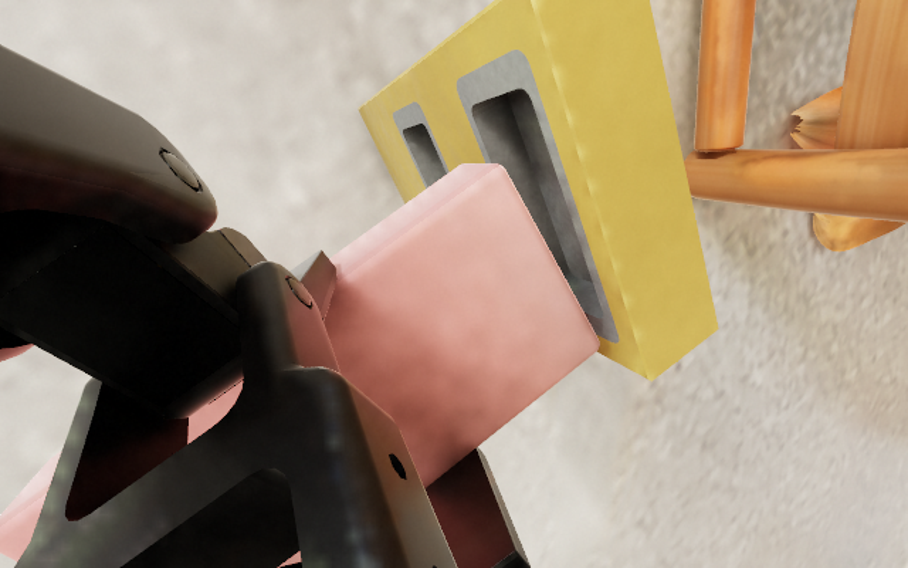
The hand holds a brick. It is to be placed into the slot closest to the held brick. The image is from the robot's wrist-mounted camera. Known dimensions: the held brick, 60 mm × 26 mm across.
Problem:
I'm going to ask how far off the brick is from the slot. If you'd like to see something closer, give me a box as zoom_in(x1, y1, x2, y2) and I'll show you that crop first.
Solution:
zoom_in(190, 0, 730, 540)
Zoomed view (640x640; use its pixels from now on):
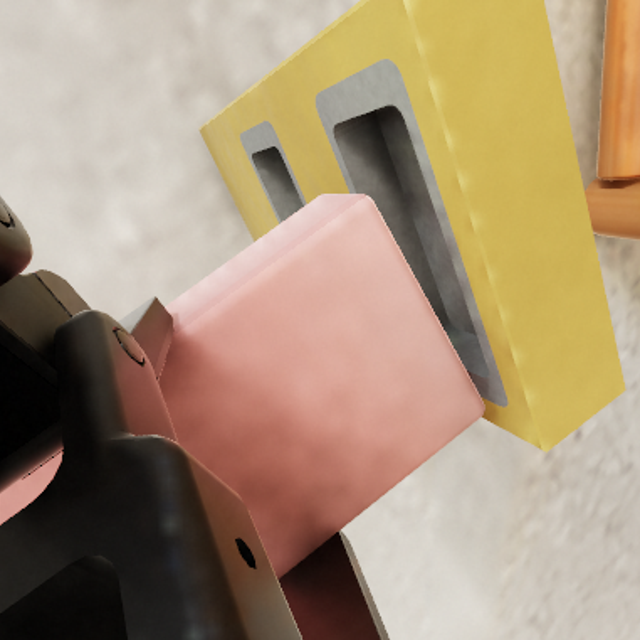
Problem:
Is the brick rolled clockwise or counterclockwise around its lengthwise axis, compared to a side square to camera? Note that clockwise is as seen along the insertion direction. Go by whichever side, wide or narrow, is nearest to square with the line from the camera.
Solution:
clockwise
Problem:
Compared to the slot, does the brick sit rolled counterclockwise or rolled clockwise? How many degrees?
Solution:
1 deg counterclockwise
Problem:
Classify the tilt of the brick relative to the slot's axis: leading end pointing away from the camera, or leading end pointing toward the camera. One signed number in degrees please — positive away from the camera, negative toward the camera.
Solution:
-8
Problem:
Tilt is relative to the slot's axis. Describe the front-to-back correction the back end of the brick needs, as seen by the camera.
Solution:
Leaning toward the camera
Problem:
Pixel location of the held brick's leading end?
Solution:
(409, 301)
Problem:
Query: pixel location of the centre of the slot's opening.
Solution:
(410, 252)
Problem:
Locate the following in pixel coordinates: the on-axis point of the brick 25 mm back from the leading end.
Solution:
(324, 365)
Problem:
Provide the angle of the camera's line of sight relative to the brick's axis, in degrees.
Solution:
73
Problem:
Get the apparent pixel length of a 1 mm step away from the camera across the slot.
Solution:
2.0
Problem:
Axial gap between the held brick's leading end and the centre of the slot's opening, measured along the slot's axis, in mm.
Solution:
6.0 mm
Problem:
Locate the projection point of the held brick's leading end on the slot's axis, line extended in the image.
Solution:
(390, 264)
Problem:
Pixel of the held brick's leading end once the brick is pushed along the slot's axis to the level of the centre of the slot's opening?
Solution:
(429, 288)
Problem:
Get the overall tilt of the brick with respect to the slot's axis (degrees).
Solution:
9
